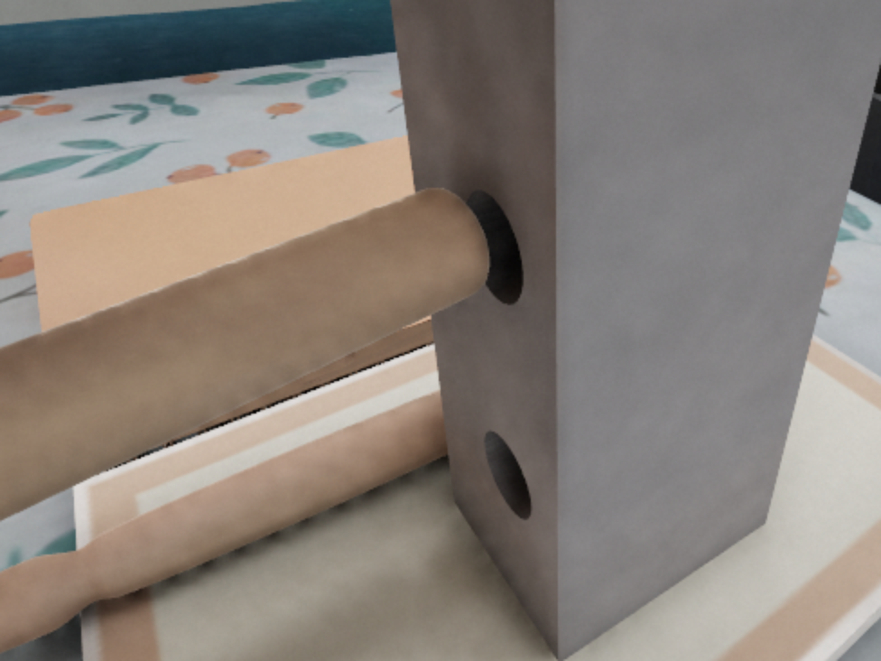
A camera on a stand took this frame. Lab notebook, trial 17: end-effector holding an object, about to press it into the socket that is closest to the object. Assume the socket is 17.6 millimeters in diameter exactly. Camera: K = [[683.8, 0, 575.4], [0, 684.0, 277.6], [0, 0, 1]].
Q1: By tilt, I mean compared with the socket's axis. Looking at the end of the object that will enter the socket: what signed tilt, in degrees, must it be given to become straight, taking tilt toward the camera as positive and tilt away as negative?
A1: 2°
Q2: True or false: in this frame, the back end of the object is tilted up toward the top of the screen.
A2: False
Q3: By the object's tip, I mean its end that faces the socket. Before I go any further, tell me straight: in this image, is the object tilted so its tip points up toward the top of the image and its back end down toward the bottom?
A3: Yes
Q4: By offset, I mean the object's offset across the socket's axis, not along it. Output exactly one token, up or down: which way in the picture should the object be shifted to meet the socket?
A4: down
